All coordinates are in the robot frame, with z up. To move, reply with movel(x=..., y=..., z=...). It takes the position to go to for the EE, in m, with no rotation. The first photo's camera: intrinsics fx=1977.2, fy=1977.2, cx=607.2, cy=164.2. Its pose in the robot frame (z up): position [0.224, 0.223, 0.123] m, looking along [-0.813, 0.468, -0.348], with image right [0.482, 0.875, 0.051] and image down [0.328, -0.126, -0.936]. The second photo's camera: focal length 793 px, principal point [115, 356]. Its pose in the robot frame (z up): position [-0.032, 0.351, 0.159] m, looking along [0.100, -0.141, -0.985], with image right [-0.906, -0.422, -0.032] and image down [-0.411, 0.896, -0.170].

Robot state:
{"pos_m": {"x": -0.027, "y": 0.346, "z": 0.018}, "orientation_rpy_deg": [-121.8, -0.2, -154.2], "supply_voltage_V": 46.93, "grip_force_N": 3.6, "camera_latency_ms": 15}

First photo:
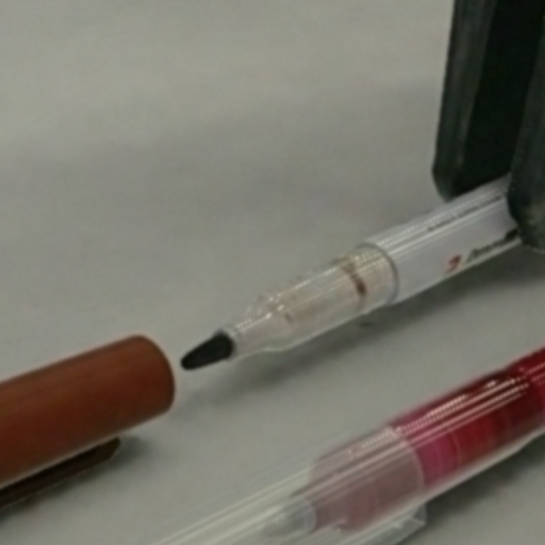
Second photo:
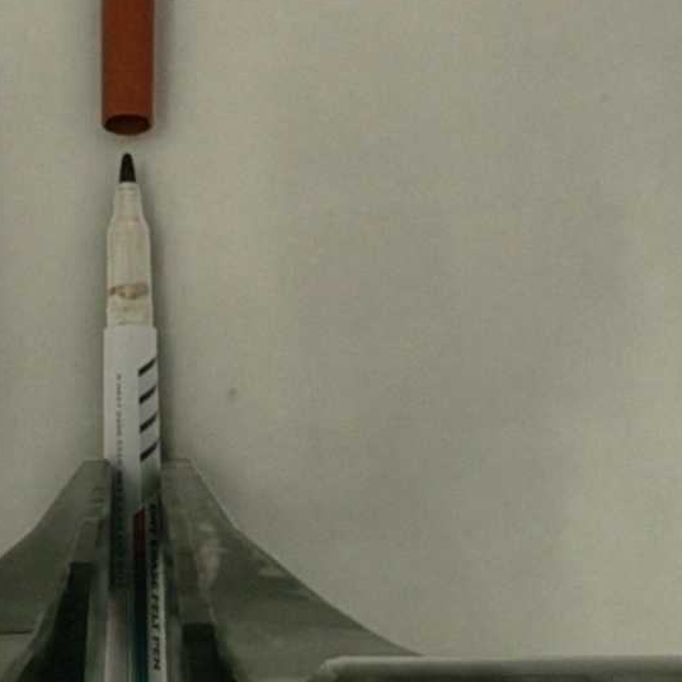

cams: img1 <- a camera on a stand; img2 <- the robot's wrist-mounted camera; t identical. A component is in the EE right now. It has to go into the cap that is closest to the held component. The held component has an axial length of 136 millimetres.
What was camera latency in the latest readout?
15 ms
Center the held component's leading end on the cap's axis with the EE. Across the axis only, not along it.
movel(x=-0.027, y=0.346, z=0.018)
